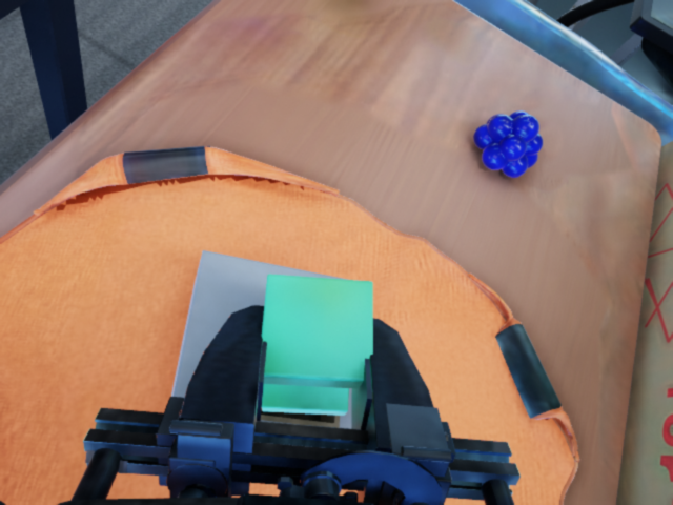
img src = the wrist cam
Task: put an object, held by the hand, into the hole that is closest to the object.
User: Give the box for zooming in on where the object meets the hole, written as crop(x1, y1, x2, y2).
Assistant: crop(200, 240, 440, 480)
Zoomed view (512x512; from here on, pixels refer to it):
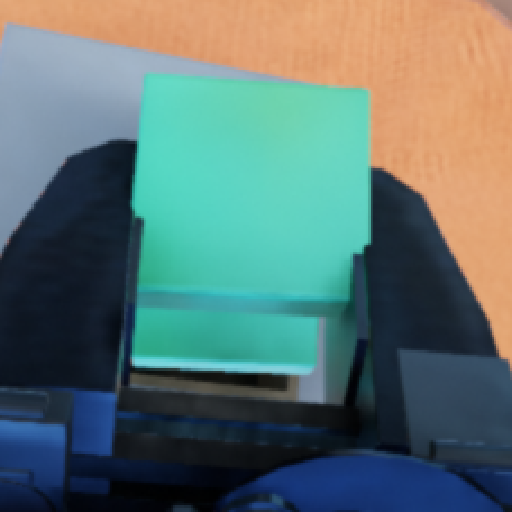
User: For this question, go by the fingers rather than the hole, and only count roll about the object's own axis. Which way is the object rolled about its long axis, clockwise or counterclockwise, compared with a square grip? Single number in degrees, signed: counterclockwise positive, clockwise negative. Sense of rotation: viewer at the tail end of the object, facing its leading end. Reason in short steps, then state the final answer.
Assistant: Across its leading end, its midline runs from (140, 281) to (311, 291)
Square in the fingers, that would run from (140, 278) to (311, 294)
So it's rolled about 2° counterclockwise
=> 2
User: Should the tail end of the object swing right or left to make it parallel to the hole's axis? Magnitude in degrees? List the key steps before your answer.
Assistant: Leading end at (226, 286)
50 mm back along its center line: (247, 204)
If it were straight, that would be at (327, 208)
The difference has a component of 77.0 px left
At about 6.96 px/mm, that's 77.0 / 6.96 = 11.1 mm
Its tail end leans asin(11.1 / 50) = 13° that way, so its leading end points right
=> right, 13°
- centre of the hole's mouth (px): (213, 298)
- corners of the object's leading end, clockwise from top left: (147, 201), (313, 212), (309, 375), (132, 367)
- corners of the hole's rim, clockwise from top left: (141, 207), (297, 232), (287, 391), (120, 371)
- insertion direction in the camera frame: [-0.33, 0.42, 0.85]
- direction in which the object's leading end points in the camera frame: [-0.11, 0.43, 0.89]
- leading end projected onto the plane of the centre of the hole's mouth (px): (213, 296)
